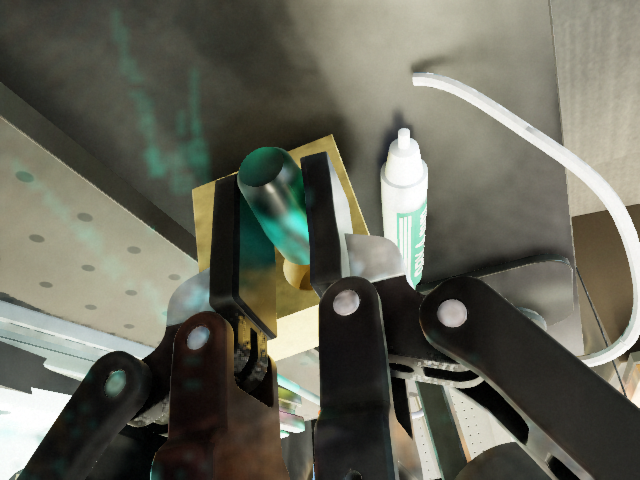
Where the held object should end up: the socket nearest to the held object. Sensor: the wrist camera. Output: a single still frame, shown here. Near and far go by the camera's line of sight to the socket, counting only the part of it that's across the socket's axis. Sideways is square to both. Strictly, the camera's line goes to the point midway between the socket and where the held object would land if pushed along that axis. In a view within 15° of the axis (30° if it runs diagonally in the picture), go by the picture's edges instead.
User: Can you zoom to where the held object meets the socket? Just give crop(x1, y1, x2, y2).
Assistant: crop(190, 90, 400, 300)
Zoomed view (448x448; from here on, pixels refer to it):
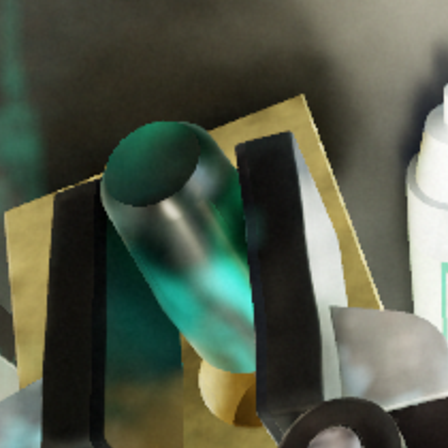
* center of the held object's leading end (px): [250, 312]
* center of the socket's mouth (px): [264, 366]
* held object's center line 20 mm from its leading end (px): [194, 234]
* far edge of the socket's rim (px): [237, 319]
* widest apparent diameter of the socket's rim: 139 px
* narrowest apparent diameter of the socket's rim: 110 px
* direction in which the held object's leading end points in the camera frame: [0.31, 0.46, 0.83]
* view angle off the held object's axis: 35°
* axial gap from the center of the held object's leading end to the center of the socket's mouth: 1.00 cm
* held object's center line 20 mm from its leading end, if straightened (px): [198, 220]
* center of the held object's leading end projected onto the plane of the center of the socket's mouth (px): [272, 351]
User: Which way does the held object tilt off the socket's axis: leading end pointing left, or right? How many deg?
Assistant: 4° right
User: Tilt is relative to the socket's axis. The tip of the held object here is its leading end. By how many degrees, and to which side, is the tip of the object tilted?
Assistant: 4° to the right
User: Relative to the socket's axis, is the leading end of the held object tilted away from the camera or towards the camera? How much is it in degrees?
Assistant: 4° away
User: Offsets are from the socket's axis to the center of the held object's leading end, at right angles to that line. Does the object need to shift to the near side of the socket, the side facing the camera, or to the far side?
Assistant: near
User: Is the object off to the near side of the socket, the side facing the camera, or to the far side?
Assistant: far
